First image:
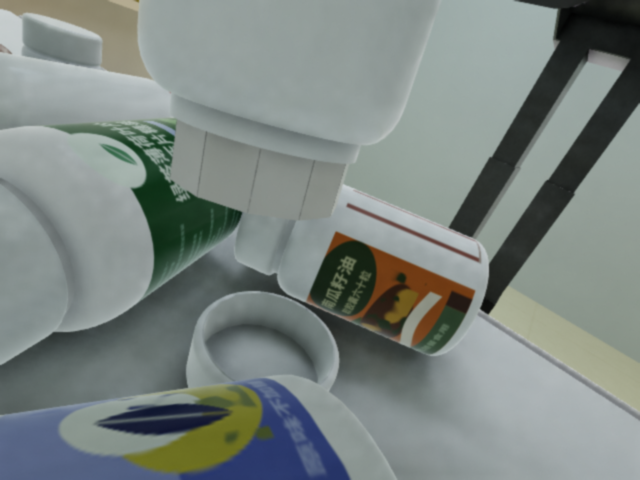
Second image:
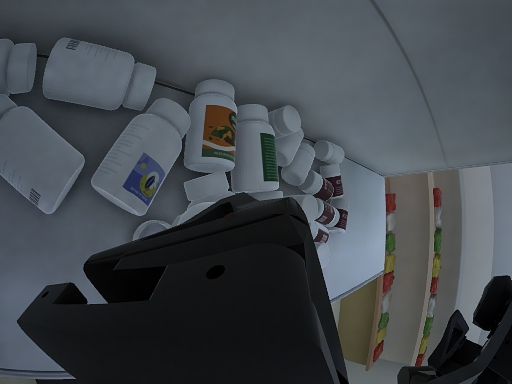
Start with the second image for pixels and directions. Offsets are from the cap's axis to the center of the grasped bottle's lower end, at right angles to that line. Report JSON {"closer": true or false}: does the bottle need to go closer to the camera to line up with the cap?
{"closer": true}
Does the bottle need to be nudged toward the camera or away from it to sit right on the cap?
Toward it
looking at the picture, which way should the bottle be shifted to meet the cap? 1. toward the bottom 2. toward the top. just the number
1
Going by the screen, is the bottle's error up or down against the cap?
The error is up on the screen.
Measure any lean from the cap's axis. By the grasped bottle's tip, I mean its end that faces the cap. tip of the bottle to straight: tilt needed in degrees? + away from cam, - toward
+7°
